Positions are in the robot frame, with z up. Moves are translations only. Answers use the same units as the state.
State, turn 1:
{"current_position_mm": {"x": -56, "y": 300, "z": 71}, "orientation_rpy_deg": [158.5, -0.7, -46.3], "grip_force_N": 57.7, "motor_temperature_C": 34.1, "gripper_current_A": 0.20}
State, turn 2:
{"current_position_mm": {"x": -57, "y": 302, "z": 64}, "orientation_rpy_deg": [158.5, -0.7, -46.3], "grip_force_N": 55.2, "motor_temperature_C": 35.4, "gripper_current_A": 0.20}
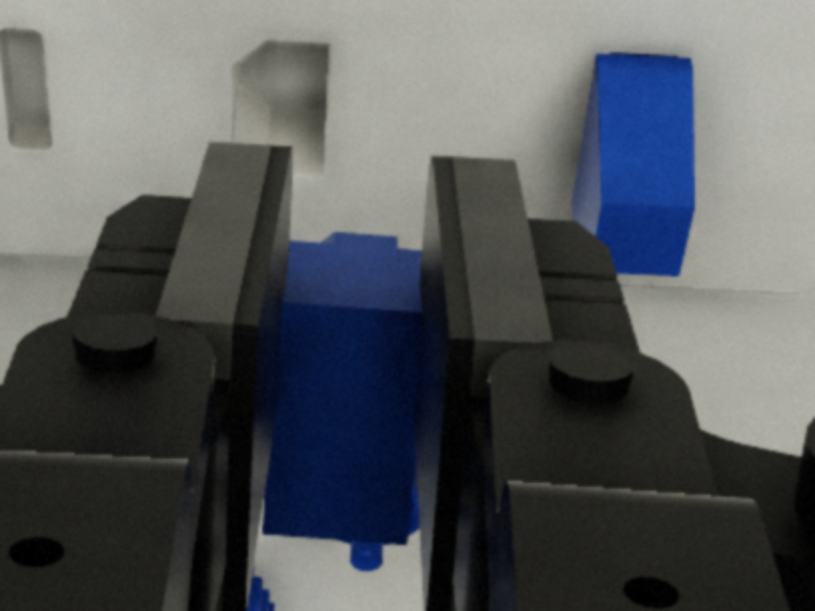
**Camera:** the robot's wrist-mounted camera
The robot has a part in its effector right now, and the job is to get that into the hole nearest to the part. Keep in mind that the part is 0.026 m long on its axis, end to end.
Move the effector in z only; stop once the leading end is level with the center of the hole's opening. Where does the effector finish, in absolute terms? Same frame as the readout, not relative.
{"x": -57, "y": 302, "z": 34}
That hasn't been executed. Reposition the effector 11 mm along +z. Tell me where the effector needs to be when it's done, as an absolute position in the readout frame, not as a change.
{"x": -57, "y": 302, "z": 75}
